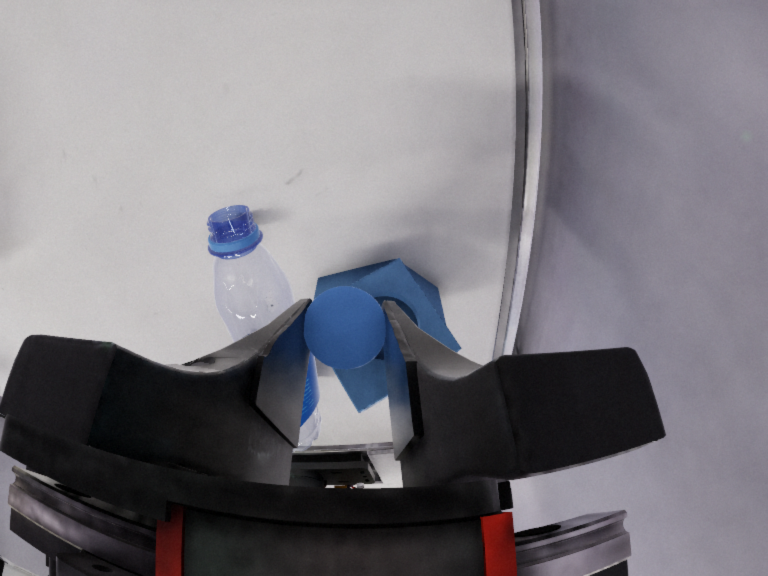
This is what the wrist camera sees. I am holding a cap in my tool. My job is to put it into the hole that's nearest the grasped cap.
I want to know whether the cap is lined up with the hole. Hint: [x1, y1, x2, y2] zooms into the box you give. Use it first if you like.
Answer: [230, 230, 490, 490]
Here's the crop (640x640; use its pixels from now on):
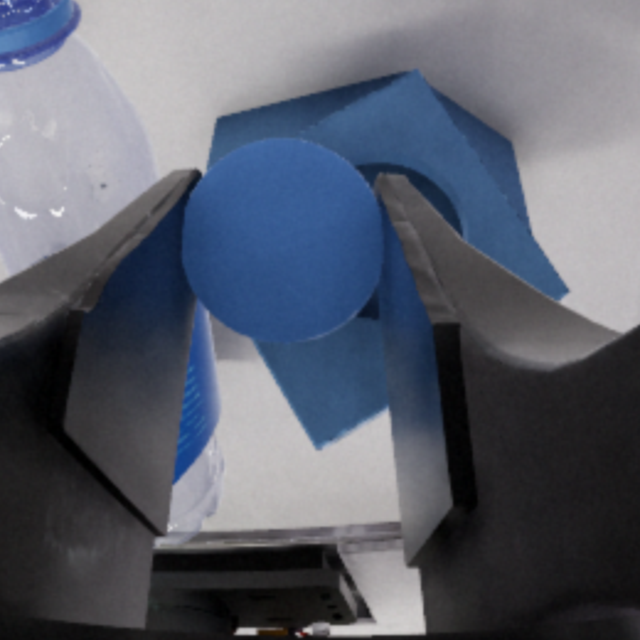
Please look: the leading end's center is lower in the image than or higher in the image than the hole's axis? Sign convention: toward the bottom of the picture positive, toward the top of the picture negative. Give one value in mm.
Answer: 11.3
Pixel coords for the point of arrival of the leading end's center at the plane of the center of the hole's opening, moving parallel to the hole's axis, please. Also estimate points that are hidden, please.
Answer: [302, 285]
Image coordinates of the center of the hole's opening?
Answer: [380, 232]
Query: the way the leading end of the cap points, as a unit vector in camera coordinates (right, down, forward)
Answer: [-0.01, 0.19, 0.98]
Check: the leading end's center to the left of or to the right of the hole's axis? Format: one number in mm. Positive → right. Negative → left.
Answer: -15.9
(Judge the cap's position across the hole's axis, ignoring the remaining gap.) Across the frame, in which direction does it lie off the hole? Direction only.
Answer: left
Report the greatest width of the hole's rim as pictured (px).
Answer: 175
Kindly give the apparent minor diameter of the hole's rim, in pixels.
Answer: 167
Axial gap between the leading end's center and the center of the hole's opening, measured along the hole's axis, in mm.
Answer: 33.0 mm
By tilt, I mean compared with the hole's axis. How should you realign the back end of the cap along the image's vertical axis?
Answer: Tilt it up
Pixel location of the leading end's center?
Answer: [287, 244]
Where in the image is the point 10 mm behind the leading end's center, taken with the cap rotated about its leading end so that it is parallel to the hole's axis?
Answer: [282, 228]
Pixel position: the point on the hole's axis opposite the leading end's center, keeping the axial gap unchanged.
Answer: [383, 180]
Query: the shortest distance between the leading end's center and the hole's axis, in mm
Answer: 19.6
